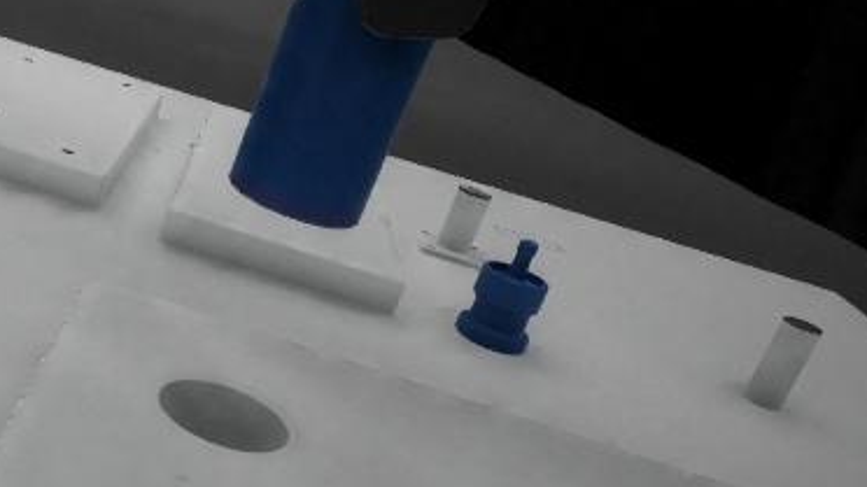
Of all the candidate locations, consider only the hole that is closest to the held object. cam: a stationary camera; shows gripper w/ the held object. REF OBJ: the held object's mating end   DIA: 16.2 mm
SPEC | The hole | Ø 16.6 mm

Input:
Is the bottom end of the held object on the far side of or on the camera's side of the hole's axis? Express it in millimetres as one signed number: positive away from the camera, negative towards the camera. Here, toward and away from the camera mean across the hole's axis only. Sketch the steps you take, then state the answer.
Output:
Bottom at (291,202), hole at (223,414)
Gap along the axis ≈ 28.2 mm
Pushed straight in, it lands at (218,406)
Its miss has a component of 4.9 px away from the camera
Scale that way ≈ 3.39 px/mm
Offset = 4.9 / 3.39 = 1.4 mm
So: 1.4
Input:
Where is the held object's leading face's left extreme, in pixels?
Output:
(227,178)
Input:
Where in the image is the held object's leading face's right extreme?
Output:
(357,227)
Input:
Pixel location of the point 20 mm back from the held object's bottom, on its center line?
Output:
(356,40)
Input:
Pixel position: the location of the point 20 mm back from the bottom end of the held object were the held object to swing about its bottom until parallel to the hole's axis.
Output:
(350,38)
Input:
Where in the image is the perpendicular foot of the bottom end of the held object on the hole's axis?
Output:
(298,207)
